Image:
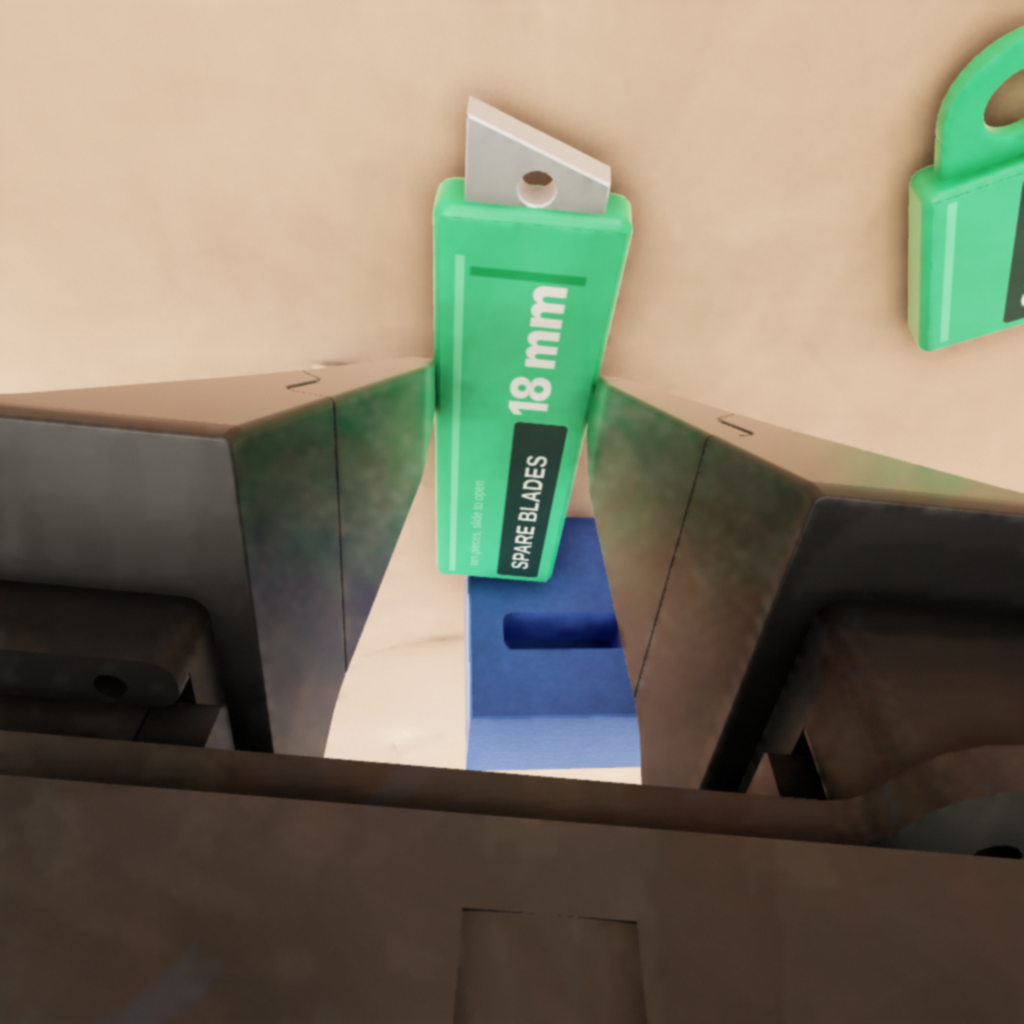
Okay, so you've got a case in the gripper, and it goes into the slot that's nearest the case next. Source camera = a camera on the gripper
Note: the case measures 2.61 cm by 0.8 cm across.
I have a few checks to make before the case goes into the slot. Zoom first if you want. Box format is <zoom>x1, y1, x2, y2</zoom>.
<zoom>230, 140, 750, 660</zoom>
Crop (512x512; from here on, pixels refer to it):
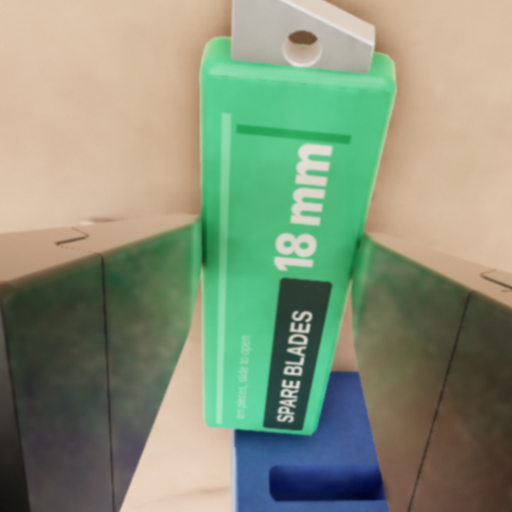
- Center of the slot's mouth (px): (329, 482)
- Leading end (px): (260, 419)
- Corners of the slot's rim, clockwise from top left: (268, 465), (386, 464), (391, 500), (269, 501)
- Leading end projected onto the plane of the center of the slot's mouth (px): (259, 421)
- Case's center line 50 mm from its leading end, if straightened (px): (276, 272)

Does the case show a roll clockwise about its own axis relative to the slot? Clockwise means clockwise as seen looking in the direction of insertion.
Yes

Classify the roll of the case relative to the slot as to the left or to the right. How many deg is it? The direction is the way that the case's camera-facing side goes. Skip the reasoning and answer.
Left, 6°

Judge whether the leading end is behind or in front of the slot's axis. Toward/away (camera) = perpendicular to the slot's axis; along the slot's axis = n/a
Behind

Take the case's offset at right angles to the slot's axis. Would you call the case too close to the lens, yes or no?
No

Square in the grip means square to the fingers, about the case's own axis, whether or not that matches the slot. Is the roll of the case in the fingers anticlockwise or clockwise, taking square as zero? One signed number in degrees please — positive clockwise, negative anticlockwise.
0

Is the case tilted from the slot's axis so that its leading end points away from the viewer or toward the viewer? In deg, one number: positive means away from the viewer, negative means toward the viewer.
0

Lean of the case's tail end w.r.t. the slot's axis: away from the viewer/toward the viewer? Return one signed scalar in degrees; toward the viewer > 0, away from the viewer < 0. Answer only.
0
